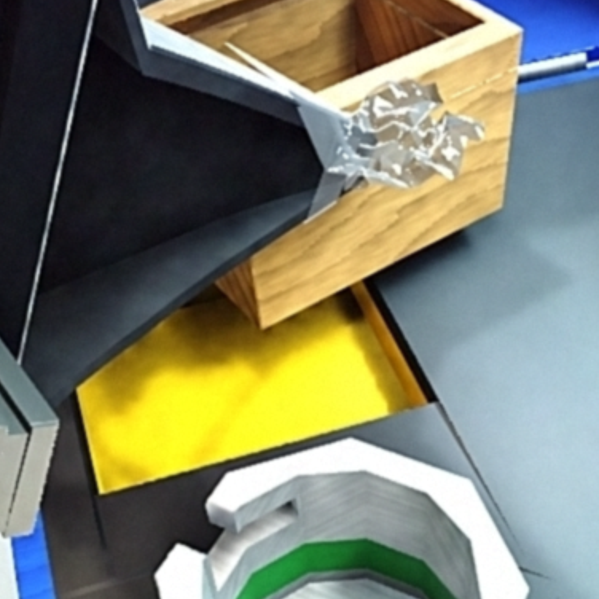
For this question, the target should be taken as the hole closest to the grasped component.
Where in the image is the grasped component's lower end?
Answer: (314, 204)
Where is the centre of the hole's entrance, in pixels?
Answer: (232, 344)
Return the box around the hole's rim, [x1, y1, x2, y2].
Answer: [49, 226, 437, 495]
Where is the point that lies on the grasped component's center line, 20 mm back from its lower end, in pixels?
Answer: (308, 106)
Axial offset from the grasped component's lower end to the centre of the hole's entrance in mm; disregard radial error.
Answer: 8 mm
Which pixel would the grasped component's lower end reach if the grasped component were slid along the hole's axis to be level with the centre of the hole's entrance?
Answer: (317, 236)
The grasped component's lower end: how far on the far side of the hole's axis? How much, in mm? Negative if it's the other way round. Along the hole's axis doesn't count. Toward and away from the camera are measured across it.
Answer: 28
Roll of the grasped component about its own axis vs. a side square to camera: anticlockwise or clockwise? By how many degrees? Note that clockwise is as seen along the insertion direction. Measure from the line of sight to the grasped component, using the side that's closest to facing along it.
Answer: 32° anticlockwise
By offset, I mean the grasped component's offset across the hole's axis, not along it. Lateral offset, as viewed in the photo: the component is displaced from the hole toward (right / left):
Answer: Right
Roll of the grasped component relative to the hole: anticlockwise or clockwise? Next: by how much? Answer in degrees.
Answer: 17° anticlockwise
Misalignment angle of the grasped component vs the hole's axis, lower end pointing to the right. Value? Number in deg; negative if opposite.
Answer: 0
